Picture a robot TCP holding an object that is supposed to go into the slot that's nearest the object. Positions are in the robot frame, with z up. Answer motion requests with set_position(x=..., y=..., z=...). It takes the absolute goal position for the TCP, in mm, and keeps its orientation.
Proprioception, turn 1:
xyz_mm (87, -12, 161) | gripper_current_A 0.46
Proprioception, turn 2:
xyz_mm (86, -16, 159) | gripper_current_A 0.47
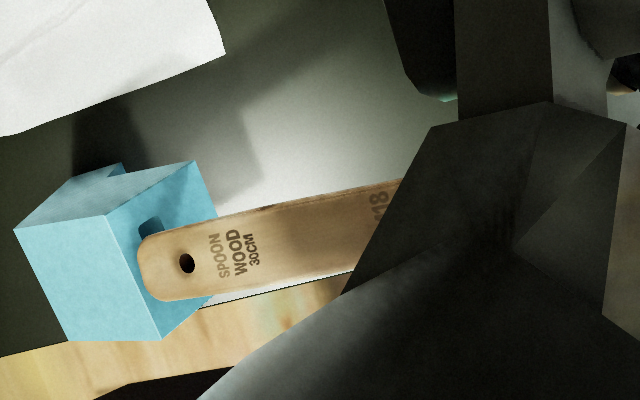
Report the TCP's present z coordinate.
159 mm

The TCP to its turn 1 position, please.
set_position(x=87, y=-12, z=161)

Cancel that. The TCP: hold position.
set_position(x=86, y=-16, z=159)
